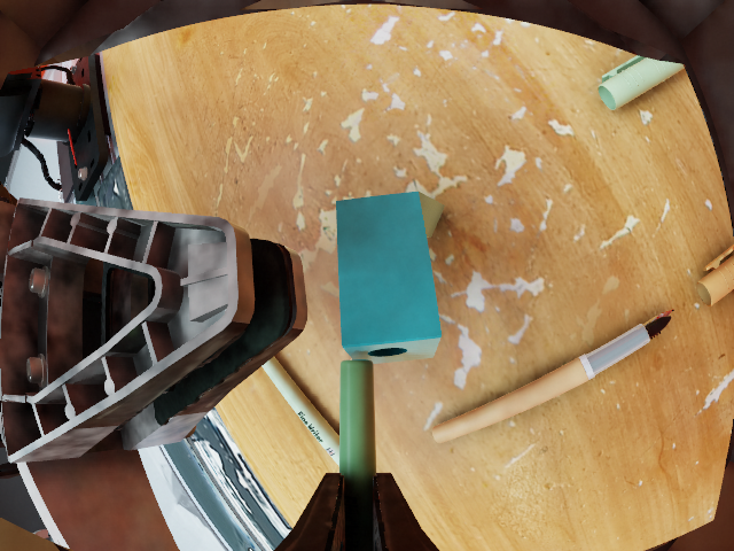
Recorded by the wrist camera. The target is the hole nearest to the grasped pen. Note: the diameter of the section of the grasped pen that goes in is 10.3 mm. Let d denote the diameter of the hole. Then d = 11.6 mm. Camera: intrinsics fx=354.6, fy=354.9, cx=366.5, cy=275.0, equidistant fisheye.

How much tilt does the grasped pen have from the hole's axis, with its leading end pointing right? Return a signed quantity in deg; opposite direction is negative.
4
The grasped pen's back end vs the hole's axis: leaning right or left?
Left
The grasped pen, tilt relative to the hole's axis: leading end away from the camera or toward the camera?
Toward
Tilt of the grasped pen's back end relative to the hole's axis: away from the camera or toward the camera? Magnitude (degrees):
Away, 9°
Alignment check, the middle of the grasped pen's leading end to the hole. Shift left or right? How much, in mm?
Right, 8.9 mm
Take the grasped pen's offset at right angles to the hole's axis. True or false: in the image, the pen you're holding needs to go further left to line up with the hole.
False
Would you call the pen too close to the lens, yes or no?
Yes
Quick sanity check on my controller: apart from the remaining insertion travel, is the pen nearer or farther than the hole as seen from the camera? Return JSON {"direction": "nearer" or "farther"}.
{"direction": "nearer"}
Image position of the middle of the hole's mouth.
(387, 352)
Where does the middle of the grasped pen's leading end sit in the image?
(356, 360)
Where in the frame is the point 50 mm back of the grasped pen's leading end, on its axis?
(358, 525)
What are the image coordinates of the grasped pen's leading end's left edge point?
(340, 360)
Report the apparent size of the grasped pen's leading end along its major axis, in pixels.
33 px
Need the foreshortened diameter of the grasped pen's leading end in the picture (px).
1 px
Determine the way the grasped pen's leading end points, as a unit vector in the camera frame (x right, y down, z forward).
[-0.01, -0.96, 0.27]
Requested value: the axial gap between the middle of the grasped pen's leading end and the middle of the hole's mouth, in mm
2.1 mm
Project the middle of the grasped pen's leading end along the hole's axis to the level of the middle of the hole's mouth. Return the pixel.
(356, 352)
